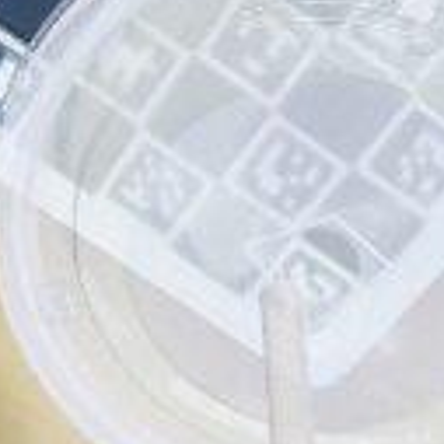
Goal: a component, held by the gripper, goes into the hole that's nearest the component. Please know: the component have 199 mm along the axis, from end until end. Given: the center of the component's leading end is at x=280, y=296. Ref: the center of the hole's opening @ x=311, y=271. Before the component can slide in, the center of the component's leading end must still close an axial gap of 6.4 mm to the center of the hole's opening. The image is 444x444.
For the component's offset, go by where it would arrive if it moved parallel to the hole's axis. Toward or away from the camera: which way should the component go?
Toward the camera

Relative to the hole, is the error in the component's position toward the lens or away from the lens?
Away from the lens

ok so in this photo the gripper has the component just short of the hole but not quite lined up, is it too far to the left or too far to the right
too far to the left

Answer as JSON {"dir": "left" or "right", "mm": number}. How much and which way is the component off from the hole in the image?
{"dir": "left", "mm": 3.3}

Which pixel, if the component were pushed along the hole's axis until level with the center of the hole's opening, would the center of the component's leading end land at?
x=286, y=272

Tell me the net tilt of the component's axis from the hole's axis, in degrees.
11 deg
